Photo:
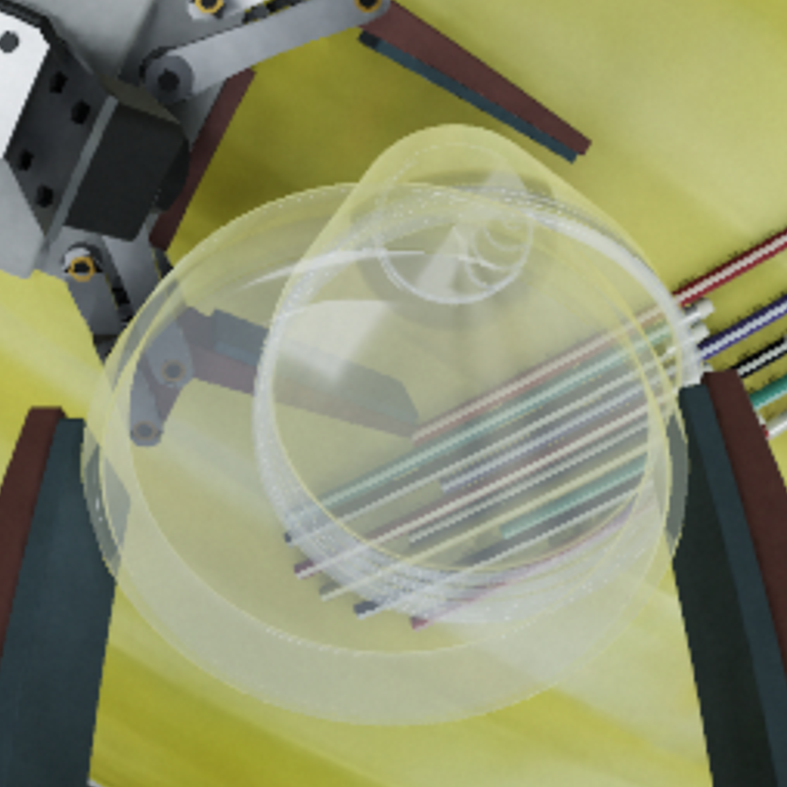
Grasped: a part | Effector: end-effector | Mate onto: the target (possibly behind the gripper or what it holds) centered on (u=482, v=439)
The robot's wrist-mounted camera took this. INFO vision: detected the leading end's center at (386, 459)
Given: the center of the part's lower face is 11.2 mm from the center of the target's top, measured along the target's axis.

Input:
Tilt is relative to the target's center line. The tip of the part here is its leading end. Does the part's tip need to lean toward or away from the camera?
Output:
It needs to lean away from the camera.

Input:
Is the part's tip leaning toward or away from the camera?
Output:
It's leaning toward the camera.

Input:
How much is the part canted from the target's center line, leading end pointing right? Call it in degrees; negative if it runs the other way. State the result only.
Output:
-1

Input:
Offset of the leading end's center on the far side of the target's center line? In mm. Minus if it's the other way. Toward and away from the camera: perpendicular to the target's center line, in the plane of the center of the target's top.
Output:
-2

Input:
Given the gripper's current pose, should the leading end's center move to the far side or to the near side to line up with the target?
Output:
far side

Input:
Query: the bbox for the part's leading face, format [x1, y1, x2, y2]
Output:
[114, 182, 663, 659]

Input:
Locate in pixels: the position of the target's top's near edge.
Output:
(485, 203)

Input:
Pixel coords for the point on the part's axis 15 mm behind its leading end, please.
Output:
(381, 528)

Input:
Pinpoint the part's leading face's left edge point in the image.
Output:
(118, 454)

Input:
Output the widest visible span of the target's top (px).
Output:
457 px

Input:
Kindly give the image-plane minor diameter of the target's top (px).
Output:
414 px

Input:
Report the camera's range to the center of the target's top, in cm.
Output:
11.7 cm

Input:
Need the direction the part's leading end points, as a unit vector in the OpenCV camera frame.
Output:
[0.03, -0.32, 0.95]

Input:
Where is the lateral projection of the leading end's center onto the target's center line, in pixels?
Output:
(486, 475)

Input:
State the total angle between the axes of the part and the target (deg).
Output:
5°
